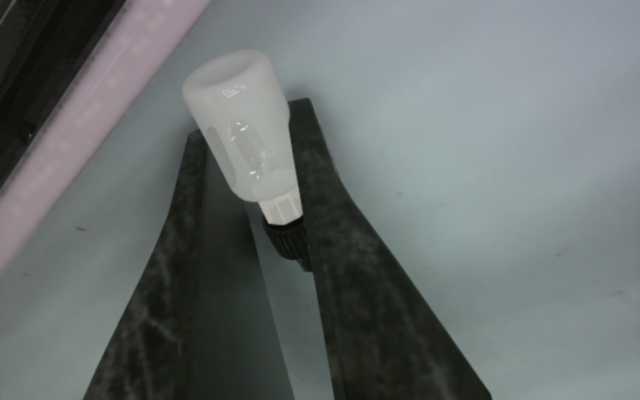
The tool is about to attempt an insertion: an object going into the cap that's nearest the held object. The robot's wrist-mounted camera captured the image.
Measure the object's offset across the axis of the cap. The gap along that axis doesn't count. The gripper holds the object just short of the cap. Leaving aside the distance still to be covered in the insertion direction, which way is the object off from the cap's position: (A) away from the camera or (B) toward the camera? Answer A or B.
B
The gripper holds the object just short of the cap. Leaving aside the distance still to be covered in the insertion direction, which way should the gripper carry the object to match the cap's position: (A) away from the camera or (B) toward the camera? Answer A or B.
A
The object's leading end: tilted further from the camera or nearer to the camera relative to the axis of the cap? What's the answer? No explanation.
Nearer
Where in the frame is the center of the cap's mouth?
(287, 212)
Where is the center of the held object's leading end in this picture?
(285, 209)
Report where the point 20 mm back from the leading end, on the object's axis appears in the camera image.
(258, 148)
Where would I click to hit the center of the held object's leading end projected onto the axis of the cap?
(279, 196)
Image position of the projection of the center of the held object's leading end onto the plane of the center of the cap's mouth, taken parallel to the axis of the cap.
(293, 226)
